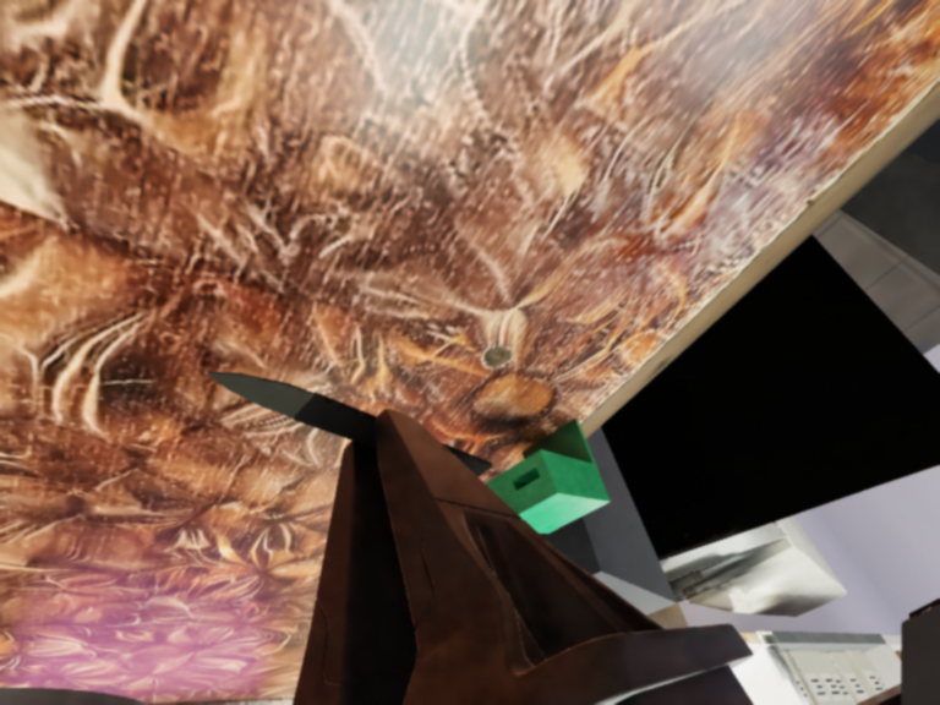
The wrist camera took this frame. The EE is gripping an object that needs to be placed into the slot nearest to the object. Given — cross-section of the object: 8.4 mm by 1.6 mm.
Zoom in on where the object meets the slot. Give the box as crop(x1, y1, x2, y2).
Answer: crop(470, 430, 600, 560)
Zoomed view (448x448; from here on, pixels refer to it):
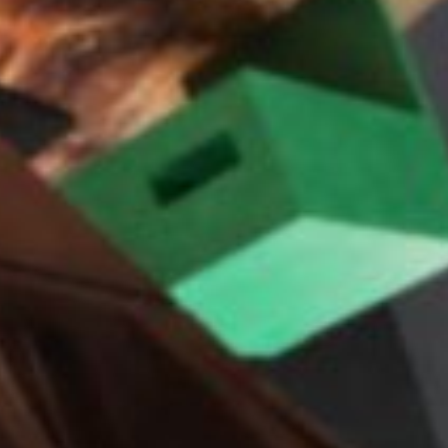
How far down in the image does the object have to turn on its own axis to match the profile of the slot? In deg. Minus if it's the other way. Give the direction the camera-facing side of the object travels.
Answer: 8
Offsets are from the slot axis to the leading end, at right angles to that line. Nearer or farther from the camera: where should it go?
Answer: farther
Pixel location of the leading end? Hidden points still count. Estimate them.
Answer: (42, 146)
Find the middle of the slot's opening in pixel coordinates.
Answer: (193, 169)
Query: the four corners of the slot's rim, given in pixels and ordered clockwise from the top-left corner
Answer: (146, 176), (228, 127), (242, 162), (158, 210)
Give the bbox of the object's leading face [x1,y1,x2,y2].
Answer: [7, 112, 77, 179]
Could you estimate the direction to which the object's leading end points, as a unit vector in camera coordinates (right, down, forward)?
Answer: [0.65, 0.40, 0.64]
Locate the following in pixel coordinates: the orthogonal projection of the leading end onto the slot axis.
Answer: (29, 139)
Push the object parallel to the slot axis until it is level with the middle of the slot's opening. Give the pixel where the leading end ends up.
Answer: (206, 175)
